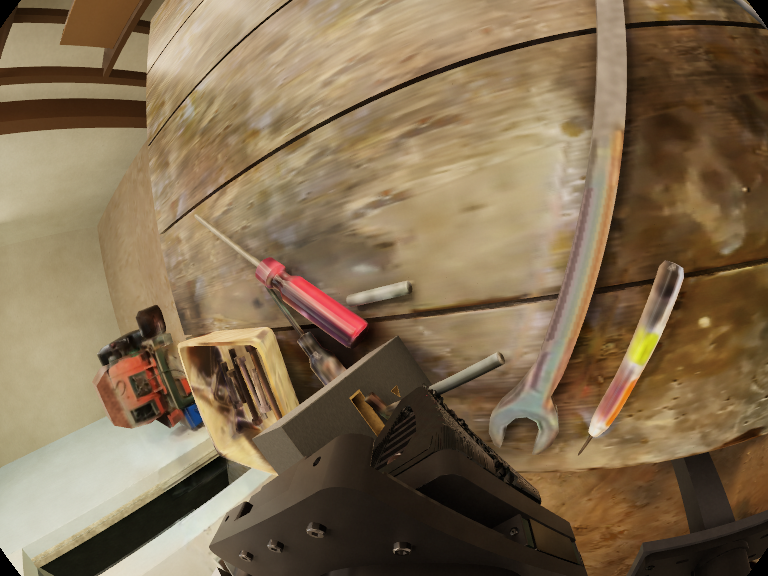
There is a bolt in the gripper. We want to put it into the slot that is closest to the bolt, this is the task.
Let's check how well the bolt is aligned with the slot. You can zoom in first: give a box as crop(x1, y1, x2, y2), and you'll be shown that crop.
crop(270, 250, 550, 530)
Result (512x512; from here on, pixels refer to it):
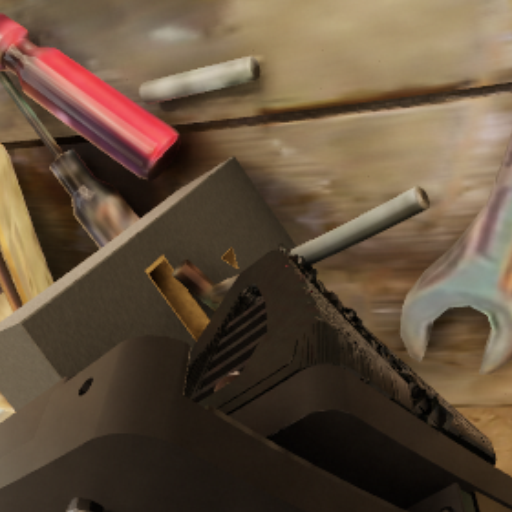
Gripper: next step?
Swing the bolt's back end 7° further from the camera, pivoting on its leading end. Turn it 15° clockwise, as seen from its back end. Shift the bolt 7 mm nearer to the camera. Then guide it straight in.
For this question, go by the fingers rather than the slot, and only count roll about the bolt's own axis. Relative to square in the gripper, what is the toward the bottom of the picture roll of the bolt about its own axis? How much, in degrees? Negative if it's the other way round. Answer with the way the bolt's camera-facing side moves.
-4
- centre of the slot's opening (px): (185, 306)
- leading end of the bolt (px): (206, 298)
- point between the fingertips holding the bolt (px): (271, 270)
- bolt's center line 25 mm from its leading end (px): (260, 275)
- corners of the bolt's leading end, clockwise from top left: (177, 264), (241, 318), (235, 331), (169, 276)
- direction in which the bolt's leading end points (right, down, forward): [-0.59, 0.52, 0.61]
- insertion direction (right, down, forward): [-0.68, 0.52, 0.51]
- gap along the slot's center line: 2 mm
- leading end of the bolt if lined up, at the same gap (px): (190, 304)
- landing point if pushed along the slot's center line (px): (201, 300)
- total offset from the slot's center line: 7 mm
